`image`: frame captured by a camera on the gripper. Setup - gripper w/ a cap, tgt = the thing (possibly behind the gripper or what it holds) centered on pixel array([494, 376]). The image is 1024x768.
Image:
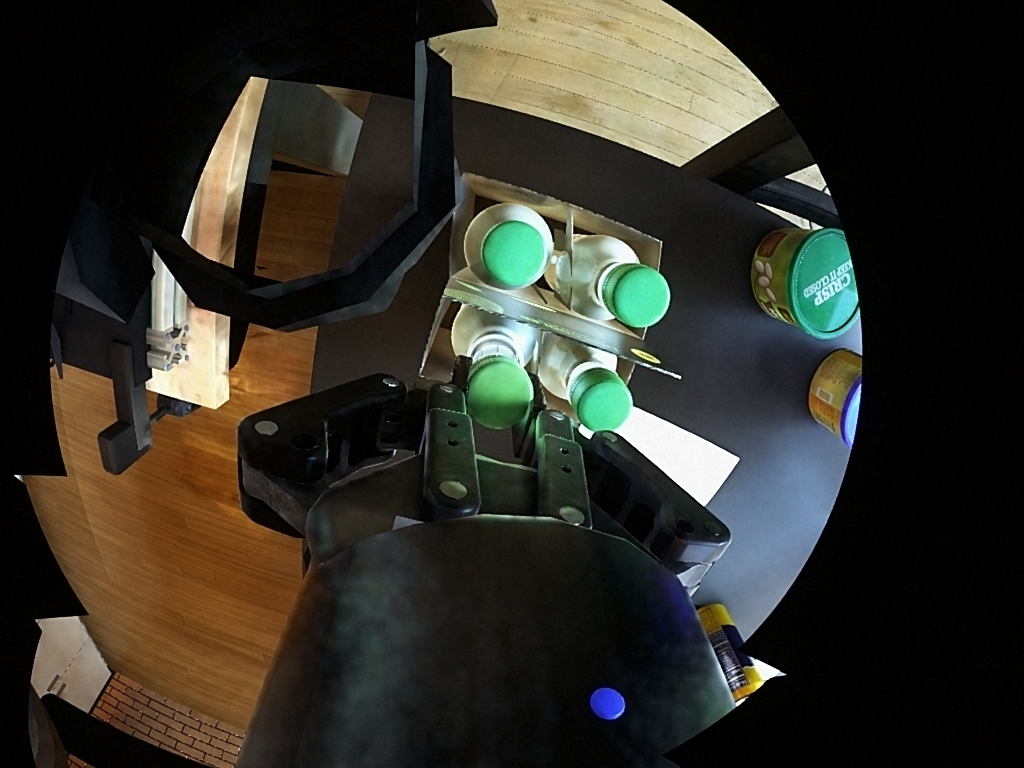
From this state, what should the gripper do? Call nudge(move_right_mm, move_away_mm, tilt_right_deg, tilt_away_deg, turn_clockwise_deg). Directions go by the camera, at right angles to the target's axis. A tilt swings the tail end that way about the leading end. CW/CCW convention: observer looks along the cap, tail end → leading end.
nudge(-0.4, -1.5, -4, 8, 0)
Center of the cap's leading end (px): [496, 386]
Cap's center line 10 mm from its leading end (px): [497, 391]
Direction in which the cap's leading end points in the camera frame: [-0.10, -0.20, 0.97]
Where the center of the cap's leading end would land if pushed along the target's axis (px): [495, 379]
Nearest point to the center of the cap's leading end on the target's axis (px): [495, 382]
